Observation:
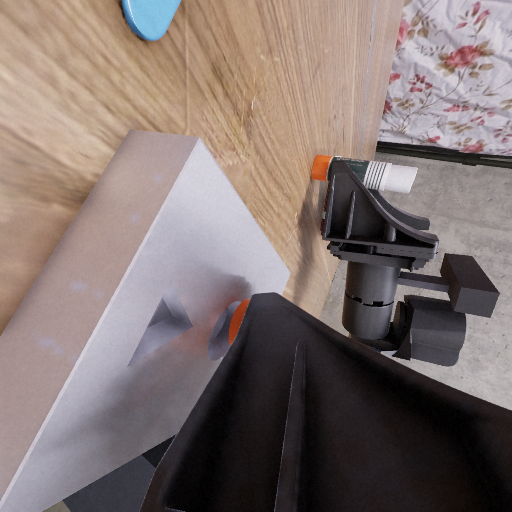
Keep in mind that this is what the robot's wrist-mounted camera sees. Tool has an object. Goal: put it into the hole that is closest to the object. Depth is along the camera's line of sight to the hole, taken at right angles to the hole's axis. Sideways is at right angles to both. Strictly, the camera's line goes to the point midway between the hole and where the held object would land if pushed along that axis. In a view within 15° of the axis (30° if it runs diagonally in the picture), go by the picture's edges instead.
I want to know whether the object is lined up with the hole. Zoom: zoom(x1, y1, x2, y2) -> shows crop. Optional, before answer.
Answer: zoom(160, 260, 290, 390)
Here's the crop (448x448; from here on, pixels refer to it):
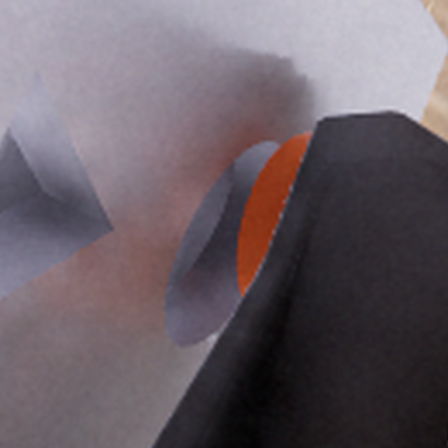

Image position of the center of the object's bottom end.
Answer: (294, 226)

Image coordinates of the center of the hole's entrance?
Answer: (233, 242)

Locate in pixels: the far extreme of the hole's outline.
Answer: (267, 257)

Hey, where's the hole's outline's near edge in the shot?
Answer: (189, 223)

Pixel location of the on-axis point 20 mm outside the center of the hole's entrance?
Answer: (353, 303)

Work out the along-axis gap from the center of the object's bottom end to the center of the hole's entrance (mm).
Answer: 7.8

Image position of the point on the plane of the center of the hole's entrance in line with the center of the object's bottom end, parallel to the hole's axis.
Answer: (250, 204)

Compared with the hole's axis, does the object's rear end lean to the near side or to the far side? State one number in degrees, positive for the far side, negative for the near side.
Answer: -12

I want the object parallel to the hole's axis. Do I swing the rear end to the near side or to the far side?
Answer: Far side

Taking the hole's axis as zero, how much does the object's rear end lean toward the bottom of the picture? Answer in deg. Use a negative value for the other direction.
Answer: -9

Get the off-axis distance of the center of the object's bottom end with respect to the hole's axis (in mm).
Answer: 5.7
